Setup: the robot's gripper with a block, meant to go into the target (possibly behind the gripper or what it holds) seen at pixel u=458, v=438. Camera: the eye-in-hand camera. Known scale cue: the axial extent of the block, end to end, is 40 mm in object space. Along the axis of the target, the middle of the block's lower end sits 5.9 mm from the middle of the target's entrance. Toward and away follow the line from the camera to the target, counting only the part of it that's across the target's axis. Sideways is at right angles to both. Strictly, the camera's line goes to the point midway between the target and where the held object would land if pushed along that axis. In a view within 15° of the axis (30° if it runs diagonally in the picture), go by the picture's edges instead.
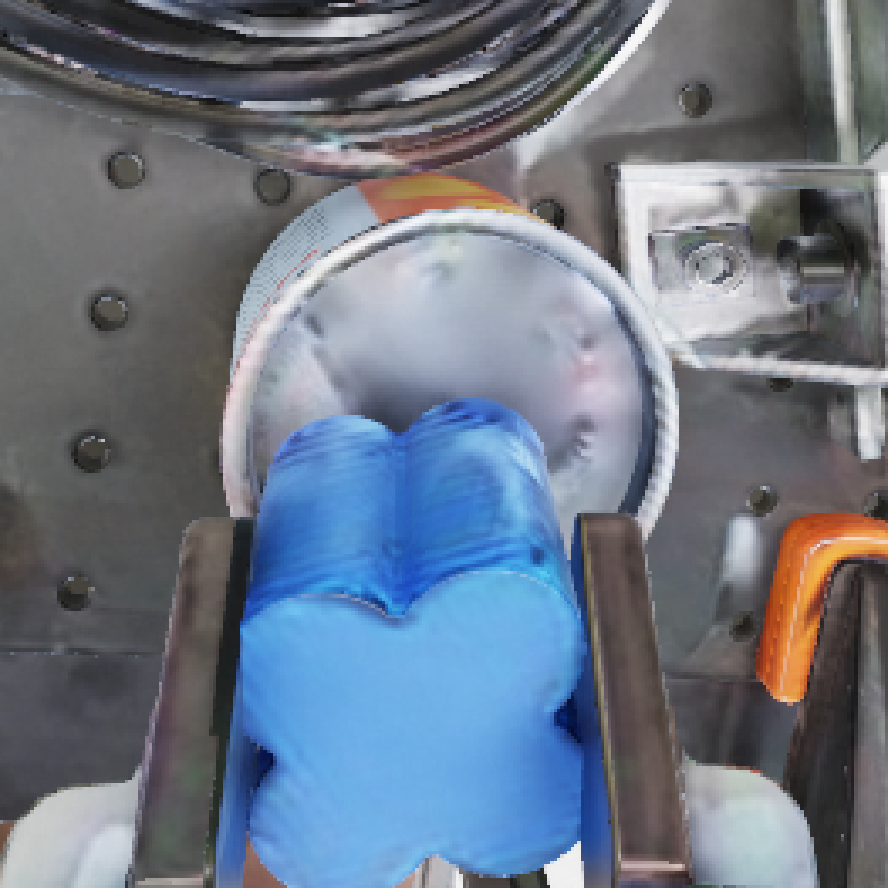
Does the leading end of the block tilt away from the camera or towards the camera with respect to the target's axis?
Towards

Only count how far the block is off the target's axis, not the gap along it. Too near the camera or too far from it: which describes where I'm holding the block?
Too far from it.

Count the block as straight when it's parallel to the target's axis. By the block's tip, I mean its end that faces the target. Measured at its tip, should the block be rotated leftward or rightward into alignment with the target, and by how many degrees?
Leftward, 9°

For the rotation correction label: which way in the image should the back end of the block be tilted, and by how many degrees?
Right, 9°

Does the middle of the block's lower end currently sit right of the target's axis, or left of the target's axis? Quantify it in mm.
Left, 10 mm

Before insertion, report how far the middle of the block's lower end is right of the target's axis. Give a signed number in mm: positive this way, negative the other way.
-10

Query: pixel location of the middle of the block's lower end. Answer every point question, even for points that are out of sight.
x=414, y=532

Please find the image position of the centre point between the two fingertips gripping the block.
x=415, y=551

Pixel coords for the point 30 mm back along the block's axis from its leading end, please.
x=415, y=676

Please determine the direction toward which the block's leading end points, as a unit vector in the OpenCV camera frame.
[-0.07, -0.22, 0.97]

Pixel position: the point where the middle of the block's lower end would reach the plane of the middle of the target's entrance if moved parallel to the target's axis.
x=409, y=515

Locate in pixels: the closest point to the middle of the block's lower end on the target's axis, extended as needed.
x=465, y=452

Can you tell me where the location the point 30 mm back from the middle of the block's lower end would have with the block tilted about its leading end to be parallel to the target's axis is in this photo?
x=448, y=641

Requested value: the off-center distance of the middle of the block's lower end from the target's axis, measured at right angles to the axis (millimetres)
13 mm
